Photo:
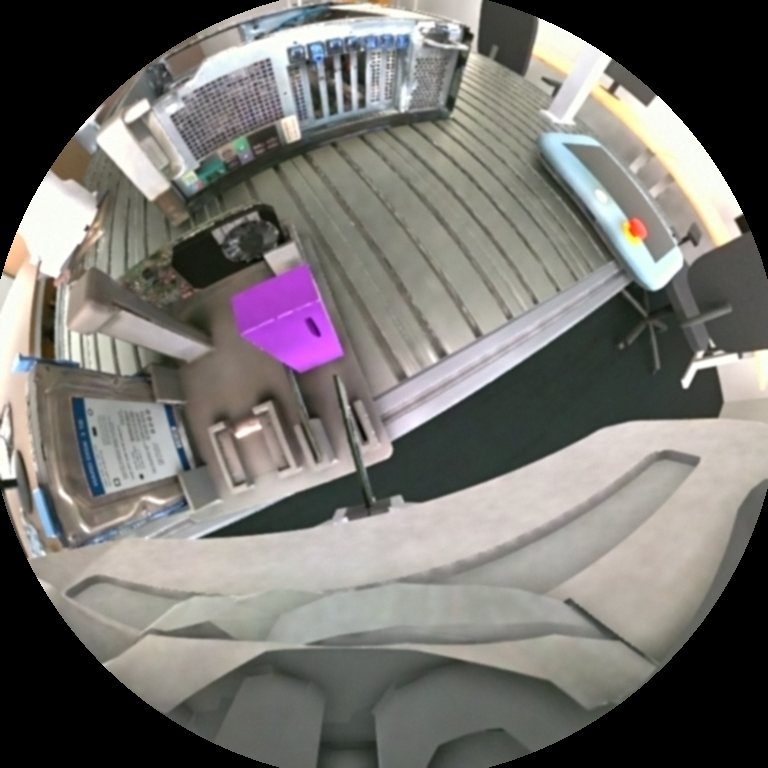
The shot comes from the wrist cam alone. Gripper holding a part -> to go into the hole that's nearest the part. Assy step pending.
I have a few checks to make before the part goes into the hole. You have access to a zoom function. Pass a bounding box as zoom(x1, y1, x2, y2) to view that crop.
zoom(170, 220, 510, 560)
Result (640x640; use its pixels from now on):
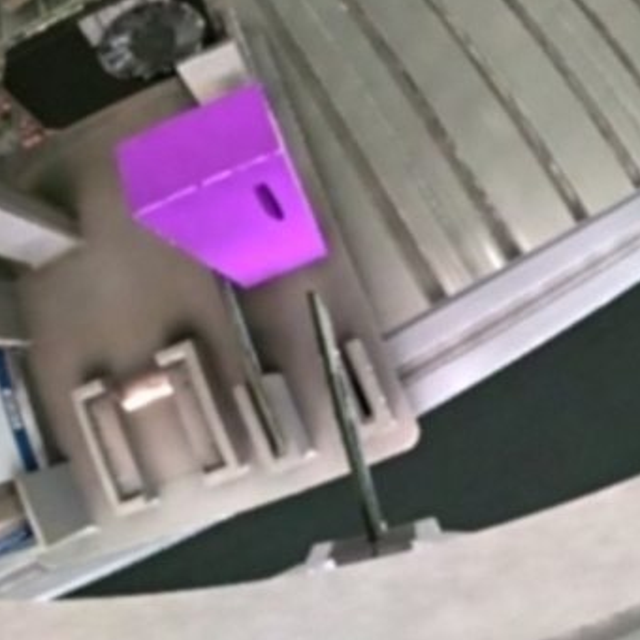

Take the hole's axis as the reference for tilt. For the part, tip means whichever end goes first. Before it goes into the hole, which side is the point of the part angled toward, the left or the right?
It's angled toward the right.

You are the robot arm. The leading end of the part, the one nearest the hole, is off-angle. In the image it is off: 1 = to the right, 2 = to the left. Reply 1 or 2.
1

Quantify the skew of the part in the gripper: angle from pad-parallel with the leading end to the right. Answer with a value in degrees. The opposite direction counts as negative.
0

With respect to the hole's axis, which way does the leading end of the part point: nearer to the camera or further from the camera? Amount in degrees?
further, 2°

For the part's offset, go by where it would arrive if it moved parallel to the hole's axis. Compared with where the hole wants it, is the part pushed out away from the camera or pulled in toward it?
Pulled in

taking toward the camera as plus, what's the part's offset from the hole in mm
+3.1 mm

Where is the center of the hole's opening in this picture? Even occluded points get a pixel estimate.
[270, 204]

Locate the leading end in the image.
[317, 301]

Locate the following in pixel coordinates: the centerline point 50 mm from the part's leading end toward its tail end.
[365, 490]

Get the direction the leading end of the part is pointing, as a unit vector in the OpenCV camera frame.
[-0.25, -0.96, 0.13]

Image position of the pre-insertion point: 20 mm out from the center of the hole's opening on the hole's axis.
[294, 270]

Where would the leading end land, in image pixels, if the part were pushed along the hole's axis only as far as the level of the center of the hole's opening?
[278, 197]
